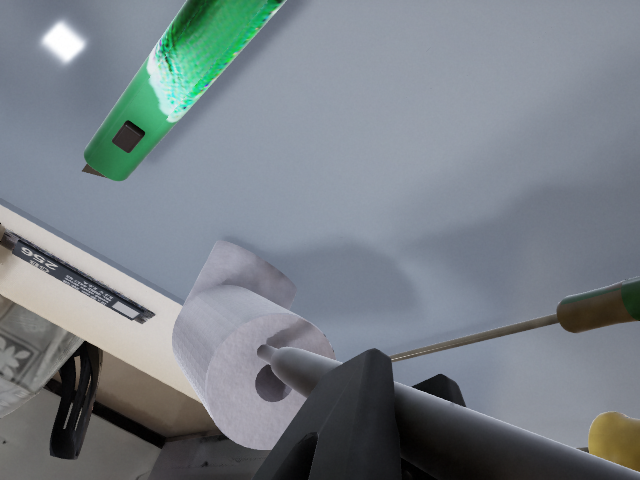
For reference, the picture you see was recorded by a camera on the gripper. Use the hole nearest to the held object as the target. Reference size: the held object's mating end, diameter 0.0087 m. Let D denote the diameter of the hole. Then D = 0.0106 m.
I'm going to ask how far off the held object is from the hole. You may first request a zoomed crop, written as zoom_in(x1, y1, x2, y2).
zoom_in(160, 280, 320, 440)
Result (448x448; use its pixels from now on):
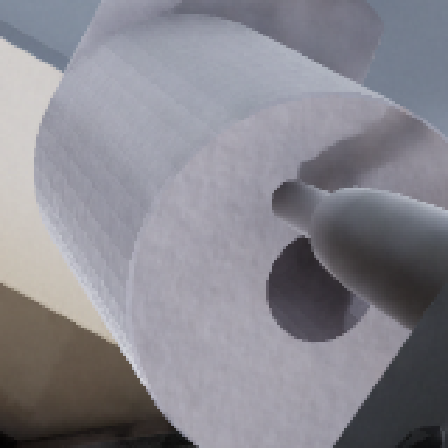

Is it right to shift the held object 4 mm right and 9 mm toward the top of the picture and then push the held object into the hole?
No. That move goes the wrong way. Swing the held object's tail end 5.5° toward the bottom of the picture, pivoting on its leading end. Shift the held object 4 mm right and 9 mm toward the bottom of the picture. Then guide it straight in.

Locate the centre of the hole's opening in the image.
(321, 286)

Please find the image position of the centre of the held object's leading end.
(292, 202)

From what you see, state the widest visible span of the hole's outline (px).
116 px

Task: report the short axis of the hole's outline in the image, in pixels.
104 px

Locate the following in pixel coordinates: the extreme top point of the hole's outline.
(321, 229)

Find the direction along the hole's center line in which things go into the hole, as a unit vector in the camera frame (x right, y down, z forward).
[-0.36, -0.06, 0.93]

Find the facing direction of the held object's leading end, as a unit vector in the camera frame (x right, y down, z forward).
[-0.35, 0.04, 0.94]

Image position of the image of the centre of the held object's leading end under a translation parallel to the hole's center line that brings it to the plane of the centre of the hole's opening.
(282, 194)

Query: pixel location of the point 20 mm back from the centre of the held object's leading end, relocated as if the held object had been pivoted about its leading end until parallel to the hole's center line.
(362, 257)

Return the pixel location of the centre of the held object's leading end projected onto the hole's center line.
(331, 295)

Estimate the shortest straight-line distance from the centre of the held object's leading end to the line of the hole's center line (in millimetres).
10 mm
